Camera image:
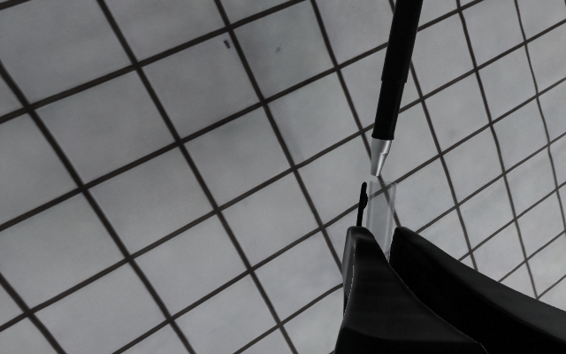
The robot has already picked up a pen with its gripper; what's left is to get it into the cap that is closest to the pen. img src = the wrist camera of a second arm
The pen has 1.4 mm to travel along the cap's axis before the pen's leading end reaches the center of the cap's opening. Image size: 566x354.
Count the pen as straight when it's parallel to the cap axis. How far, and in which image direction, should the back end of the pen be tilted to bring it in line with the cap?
6° to the left
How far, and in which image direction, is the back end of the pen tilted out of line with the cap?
6° to the right
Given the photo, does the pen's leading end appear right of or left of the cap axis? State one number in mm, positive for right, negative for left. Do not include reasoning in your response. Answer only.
-3.2
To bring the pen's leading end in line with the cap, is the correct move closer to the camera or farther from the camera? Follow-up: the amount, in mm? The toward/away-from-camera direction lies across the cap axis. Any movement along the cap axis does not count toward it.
Can't tell exactly from this view: somewhere between 16.0 mm closer and 2.0 mm closer. A closer look or another angle would help.
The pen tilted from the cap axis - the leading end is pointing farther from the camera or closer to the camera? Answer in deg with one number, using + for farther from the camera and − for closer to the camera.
7
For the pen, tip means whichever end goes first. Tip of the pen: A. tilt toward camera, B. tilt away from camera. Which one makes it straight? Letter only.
A
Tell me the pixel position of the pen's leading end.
(374, 175)
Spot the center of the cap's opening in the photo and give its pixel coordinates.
(383, 182)
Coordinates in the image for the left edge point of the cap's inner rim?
(370, 181)
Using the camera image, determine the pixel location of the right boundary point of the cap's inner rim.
(395, 183)
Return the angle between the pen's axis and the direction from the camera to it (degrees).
77 degrees
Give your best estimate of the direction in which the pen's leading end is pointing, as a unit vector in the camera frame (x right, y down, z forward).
[-0.11, 0.96, 0.27]
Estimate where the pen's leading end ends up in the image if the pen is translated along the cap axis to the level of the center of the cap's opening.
(374, 178)
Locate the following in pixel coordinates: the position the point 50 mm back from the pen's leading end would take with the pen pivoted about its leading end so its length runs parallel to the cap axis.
(386, 47)
